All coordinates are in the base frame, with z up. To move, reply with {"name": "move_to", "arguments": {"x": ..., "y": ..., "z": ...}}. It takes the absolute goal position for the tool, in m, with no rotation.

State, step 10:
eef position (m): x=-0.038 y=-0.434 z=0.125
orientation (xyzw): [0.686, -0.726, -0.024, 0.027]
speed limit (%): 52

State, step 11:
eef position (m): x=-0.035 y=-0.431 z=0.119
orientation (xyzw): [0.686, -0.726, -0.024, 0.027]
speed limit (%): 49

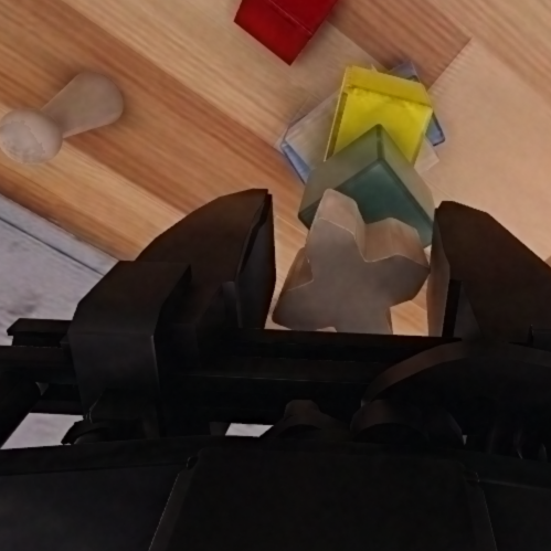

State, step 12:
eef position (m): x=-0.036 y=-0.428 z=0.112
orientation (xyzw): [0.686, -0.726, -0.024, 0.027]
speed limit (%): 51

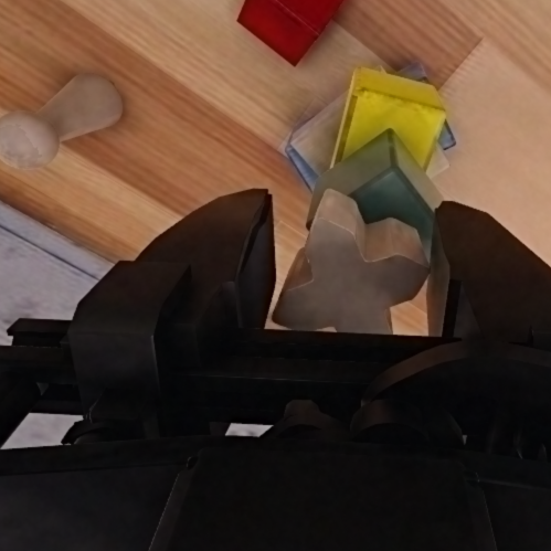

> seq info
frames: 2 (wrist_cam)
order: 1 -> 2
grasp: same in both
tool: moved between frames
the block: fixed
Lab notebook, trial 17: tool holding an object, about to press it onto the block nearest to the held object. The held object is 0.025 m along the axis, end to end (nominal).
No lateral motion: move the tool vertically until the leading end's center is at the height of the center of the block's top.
{"name": "move_to", "arguments": {"x": -0.036, "y": -0.428, "z": 0.106}}
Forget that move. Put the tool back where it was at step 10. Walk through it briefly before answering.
Now at x=-0.036 y=-0.428 z=0.112
Move by x=-0.002 y=-0.006 z=0.013
x: -0.036 - 0.002 = -0.038
y: -0.428 - 0.006 = -0.434
z: 0.112 + 0.013 = 0.125
Answer: {"name": "move_to", "arguments": {"x": -0.038, "y": -0.434, "z": 0.125}}
